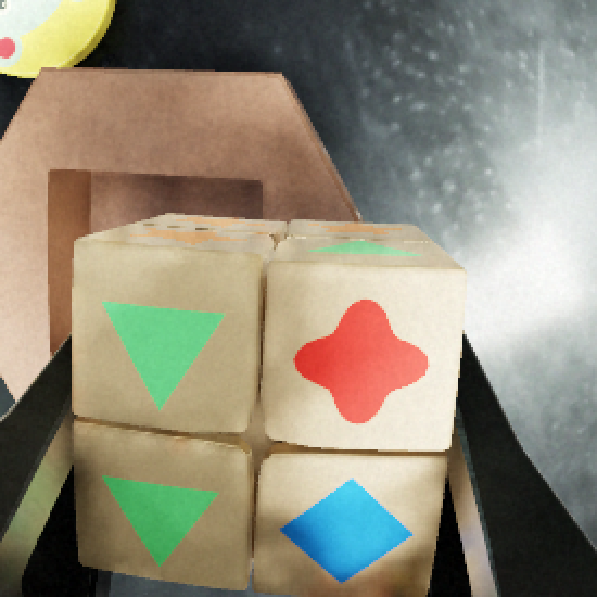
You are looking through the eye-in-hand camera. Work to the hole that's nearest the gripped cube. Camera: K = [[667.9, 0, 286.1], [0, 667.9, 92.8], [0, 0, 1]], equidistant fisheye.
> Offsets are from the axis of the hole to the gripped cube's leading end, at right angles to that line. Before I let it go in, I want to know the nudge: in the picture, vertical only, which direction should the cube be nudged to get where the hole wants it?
Up
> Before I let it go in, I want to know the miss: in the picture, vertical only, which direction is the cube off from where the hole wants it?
Down
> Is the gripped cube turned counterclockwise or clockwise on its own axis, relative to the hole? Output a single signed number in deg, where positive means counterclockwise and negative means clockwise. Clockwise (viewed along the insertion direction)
-1
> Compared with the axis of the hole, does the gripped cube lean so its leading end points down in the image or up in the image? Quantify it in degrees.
2 degrees down
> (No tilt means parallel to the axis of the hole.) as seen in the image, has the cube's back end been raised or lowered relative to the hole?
it's been raised.
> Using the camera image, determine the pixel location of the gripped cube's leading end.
(283, 341)
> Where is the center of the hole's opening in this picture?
(149, 285)
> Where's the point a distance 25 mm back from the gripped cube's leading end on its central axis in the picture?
(272, 383)
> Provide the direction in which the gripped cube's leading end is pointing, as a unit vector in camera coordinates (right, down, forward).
[0.06, 0.09, 0.99]
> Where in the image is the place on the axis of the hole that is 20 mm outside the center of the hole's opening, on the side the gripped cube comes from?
(124, 307)
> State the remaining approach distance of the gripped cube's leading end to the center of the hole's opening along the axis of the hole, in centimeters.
2.29 cm
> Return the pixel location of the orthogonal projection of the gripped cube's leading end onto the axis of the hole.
(120, 310)
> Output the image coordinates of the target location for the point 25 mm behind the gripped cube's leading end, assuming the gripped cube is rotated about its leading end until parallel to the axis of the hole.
(272, 389)
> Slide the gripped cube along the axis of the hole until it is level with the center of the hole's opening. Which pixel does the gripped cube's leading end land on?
(290, 310)
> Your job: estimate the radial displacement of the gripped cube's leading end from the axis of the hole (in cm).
3.35
